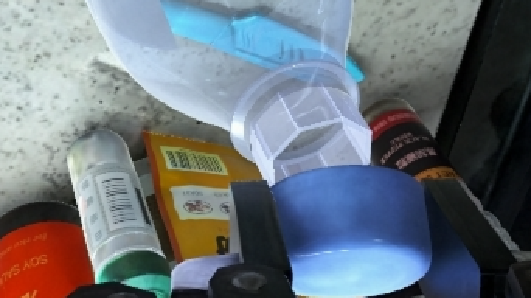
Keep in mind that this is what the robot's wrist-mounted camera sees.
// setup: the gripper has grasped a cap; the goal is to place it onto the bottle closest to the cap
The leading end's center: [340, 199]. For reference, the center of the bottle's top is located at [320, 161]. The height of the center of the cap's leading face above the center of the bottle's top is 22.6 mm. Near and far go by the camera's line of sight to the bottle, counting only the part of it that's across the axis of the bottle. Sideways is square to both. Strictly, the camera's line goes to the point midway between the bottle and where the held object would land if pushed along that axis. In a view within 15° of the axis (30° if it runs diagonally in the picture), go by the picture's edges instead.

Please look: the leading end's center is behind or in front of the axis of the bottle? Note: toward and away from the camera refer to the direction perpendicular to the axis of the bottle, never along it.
in front
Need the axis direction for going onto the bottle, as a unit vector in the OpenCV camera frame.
[-0.27, -0.60, 0.75]
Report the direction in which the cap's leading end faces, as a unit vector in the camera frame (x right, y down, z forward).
[-0.01, -0.84, 0.55]
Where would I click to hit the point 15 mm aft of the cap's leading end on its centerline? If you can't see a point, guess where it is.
[349, 274]
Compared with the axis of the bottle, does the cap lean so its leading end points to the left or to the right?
right
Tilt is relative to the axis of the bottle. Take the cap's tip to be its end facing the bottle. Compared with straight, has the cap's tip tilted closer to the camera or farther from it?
Closer to the camera.
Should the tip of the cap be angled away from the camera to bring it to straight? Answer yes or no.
yes
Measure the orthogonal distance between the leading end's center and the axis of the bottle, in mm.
14 mm
